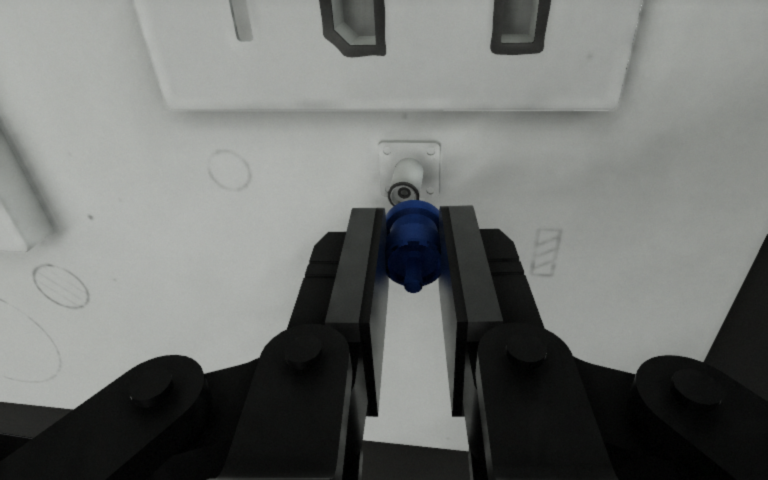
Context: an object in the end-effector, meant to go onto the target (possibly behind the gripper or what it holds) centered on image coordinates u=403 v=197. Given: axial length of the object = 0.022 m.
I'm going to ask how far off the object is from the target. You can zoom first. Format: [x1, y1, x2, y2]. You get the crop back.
[340, 160, 500, 320]
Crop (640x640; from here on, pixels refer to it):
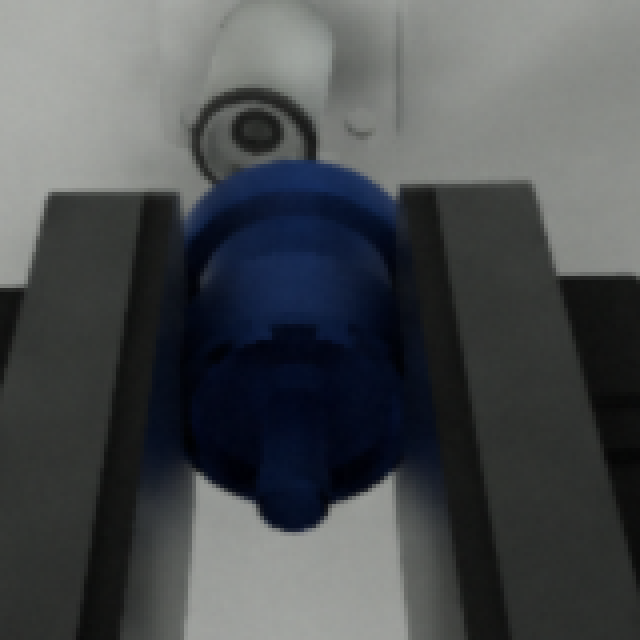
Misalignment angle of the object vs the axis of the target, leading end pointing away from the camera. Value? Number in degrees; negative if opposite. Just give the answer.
-1
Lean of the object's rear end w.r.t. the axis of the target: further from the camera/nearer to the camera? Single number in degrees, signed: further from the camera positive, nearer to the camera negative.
1
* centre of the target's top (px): [252, 148]
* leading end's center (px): [295, 258]
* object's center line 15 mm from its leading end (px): [297, 417]
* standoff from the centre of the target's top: 12.9 mm
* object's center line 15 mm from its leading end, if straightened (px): [269, 409]
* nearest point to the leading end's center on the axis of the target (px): [229, 253]
